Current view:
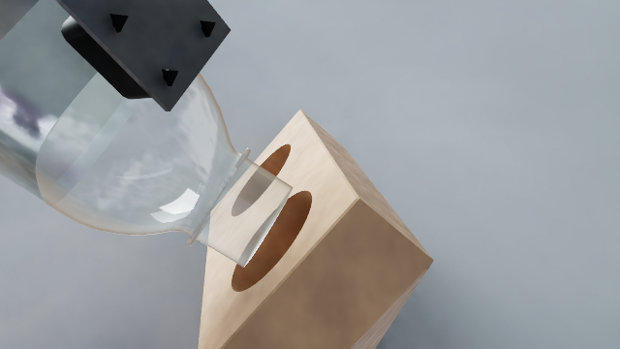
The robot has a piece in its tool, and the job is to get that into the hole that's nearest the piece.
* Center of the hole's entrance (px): [270, 239]
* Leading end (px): [268, 226]
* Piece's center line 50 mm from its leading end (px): [145, 151]
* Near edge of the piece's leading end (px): [270, 229]
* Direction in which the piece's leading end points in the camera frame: [0.85, 0.53, 0.07]
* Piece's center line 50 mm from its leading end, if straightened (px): [152, 137]
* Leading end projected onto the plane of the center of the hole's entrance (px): [280, 236]
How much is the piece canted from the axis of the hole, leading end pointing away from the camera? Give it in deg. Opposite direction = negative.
-13
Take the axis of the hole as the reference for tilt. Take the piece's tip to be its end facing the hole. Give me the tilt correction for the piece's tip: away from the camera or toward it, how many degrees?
Away from the camera, 13°
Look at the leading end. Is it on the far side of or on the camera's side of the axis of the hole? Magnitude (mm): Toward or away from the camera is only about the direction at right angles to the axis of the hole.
Camera's side, 7 mm
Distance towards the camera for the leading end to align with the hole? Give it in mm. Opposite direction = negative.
-7
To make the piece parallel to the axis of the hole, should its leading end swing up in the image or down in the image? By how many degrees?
Down, 6°
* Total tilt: 14°
